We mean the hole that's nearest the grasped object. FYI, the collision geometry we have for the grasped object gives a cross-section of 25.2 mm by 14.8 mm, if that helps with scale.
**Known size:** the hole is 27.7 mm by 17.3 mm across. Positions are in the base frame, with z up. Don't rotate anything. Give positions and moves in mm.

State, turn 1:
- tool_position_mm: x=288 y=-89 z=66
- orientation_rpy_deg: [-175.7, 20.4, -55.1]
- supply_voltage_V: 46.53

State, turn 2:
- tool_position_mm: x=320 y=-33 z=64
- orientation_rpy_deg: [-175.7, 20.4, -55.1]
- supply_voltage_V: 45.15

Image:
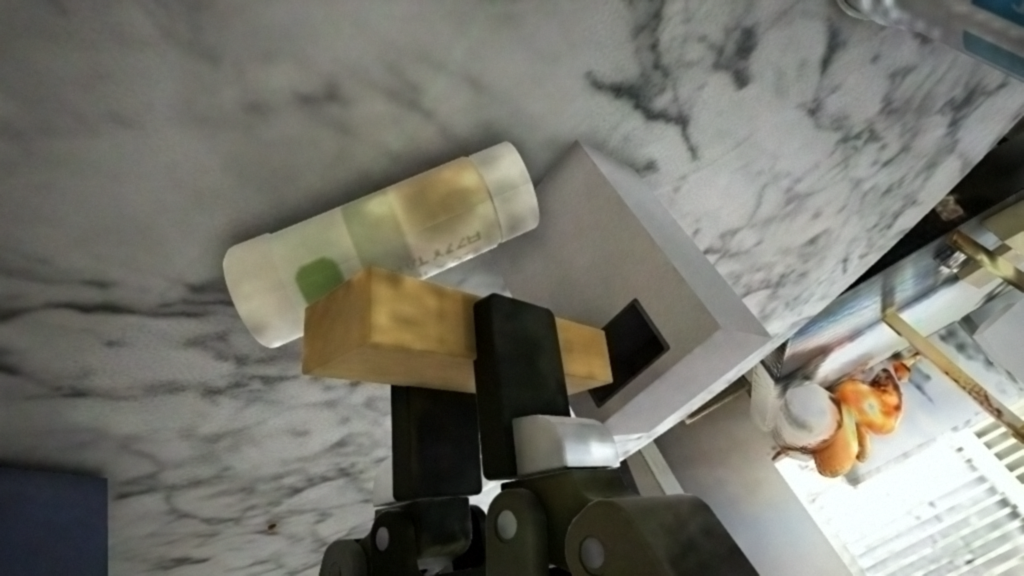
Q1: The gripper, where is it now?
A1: x=320 y=-33 z=64
